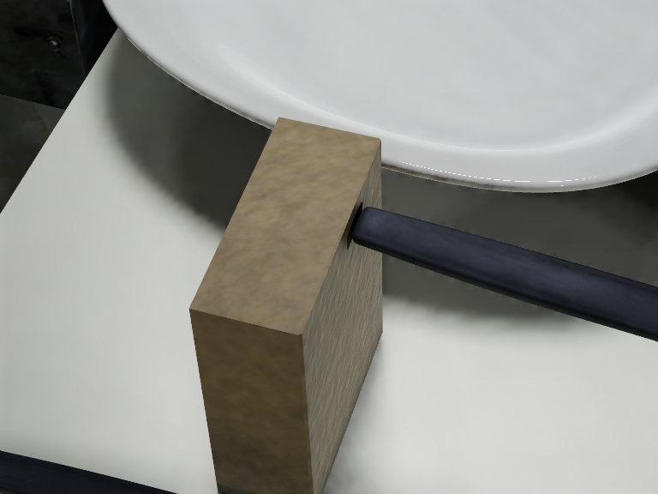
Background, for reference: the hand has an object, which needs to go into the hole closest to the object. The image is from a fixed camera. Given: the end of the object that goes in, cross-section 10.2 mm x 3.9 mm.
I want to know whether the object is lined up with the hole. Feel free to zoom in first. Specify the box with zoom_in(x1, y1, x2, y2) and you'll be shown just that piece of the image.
zoom_in(330, 120, 510, 300)
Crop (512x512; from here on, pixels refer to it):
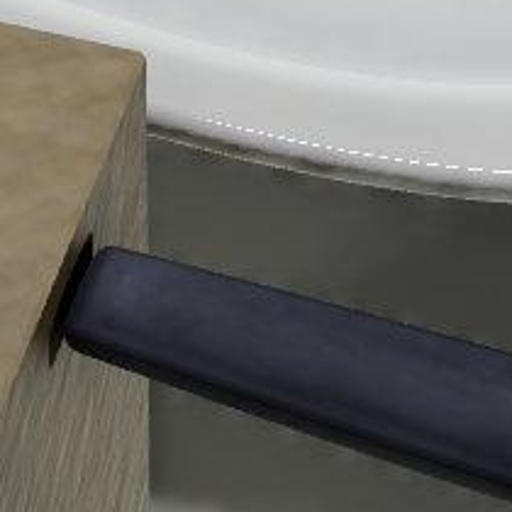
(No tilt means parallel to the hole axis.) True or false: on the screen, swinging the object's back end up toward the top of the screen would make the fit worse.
False
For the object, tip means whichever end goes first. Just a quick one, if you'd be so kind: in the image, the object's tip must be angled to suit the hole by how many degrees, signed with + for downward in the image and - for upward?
+4°
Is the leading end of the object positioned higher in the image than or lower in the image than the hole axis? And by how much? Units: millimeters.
0.5 mm higher
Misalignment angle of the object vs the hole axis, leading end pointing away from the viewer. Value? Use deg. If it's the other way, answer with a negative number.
1
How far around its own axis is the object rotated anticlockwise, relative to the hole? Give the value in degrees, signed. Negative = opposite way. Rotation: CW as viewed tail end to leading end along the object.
12
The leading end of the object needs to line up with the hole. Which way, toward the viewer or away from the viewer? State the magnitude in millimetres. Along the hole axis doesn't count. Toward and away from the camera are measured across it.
0.4 mm away
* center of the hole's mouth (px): (70, 297)
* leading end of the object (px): (77, 292)
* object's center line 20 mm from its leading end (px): (313, 364)
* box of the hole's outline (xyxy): [48, 231, 92, 368]
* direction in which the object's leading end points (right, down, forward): [-0.93, -0.29, 0.24]
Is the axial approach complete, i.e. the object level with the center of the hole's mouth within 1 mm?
yes
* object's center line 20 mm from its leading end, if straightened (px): (318, 346)
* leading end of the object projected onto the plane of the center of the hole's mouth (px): (71, 290)
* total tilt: 4°
